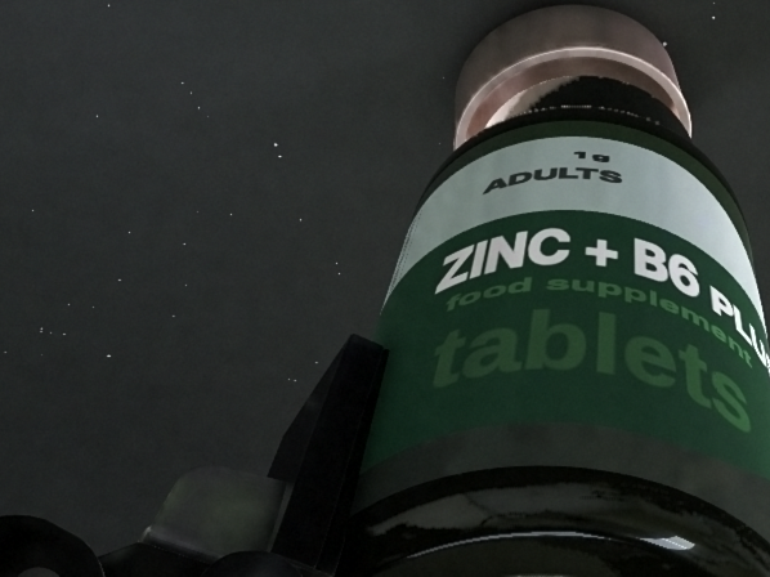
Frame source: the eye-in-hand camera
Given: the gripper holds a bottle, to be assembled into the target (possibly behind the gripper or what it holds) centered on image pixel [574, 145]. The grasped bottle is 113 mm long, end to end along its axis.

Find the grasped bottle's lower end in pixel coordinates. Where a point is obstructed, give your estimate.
(586, 174)
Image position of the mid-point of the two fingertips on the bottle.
(550, 460)
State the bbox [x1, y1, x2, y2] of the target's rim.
[464, 55, 680, 224]
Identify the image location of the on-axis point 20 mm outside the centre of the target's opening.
(584, 206)
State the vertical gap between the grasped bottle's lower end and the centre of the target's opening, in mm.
13 mm
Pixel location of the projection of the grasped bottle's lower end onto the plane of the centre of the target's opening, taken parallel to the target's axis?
(579, 136)
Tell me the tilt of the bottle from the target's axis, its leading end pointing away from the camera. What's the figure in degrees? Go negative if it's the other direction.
10
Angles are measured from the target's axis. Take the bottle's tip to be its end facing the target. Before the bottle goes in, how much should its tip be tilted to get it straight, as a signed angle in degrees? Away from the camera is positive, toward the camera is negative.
-10°
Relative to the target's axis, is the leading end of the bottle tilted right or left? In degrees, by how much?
right, 7°
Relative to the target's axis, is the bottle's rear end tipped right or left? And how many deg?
left, 7°
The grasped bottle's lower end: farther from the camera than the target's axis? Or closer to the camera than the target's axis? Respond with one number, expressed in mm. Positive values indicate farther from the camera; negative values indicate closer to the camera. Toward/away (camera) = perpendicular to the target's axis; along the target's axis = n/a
-2
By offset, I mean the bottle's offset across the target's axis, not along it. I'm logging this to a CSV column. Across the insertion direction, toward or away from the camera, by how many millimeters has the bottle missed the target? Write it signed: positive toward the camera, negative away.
2
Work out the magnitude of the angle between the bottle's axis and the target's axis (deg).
13°
